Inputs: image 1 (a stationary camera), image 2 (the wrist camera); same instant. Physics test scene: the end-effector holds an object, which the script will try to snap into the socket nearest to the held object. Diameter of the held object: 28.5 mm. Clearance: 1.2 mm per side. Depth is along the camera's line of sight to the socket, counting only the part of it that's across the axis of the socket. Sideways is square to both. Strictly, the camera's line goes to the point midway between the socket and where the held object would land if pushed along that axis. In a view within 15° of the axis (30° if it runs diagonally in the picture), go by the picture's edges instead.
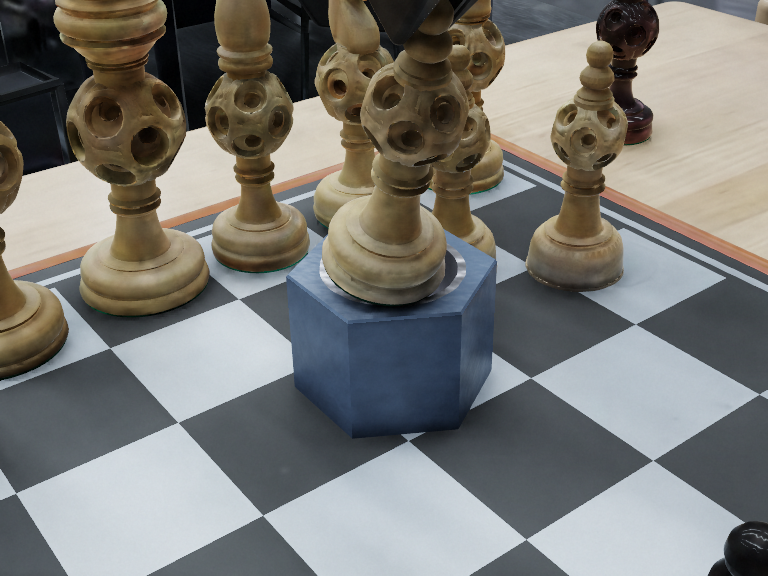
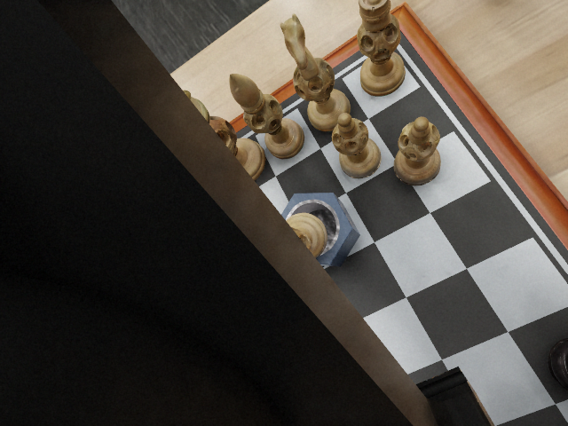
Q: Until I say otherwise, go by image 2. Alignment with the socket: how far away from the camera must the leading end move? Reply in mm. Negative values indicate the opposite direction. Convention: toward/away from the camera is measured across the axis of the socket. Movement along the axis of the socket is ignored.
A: 0

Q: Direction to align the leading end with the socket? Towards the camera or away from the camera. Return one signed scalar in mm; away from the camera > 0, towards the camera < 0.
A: 0

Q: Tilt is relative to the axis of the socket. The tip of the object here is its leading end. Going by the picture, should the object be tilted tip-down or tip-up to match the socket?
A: tip-down

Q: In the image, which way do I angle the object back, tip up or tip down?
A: Tip down

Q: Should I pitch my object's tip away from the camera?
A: No.

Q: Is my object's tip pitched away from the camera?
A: Yes.
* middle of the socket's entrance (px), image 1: (392, 266)
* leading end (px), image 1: (383, 262)
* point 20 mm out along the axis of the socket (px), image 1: (391, 190)
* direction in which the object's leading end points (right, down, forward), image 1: [-0.14, 0.70, 0.70]
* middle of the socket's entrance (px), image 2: (311, 227)
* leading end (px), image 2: (303, 236)
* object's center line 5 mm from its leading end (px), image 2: (302, 237)
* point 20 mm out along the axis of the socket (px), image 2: (301, 222)
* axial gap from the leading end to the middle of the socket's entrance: 5 mm
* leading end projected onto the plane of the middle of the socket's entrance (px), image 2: (306, 237)
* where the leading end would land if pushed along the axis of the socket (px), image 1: (383, 281)
